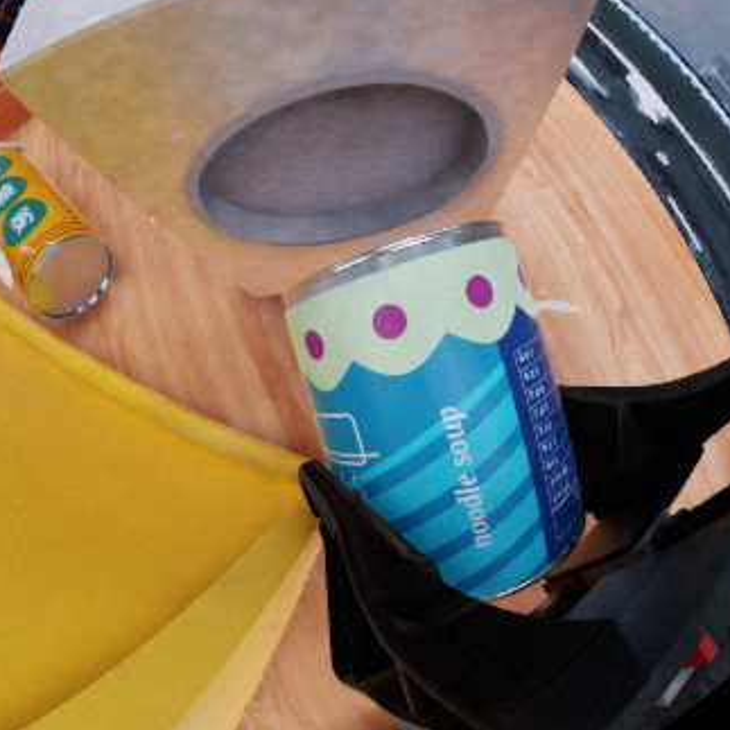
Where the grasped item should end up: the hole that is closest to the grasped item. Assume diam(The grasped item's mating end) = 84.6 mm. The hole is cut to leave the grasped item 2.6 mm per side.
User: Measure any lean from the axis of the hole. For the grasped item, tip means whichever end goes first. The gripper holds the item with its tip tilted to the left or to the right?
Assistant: The tip is tilted to the left.
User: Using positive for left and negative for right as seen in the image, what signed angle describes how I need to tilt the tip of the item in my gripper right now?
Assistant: -4°
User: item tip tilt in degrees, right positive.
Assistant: -4
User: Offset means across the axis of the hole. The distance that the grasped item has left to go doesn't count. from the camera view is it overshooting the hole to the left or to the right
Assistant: to the right
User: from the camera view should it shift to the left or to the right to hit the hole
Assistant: to the left
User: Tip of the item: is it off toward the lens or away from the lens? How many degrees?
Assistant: Toward the lens, 7°
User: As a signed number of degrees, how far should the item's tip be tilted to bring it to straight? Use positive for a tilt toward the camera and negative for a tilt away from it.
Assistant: -7°
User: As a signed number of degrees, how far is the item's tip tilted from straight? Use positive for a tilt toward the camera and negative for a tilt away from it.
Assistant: +7°
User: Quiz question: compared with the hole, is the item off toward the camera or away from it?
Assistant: Away from it
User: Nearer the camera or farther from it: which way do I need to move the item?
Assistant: Nearer the camera.
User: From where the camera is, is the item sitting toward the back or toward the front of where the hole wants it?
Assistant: back
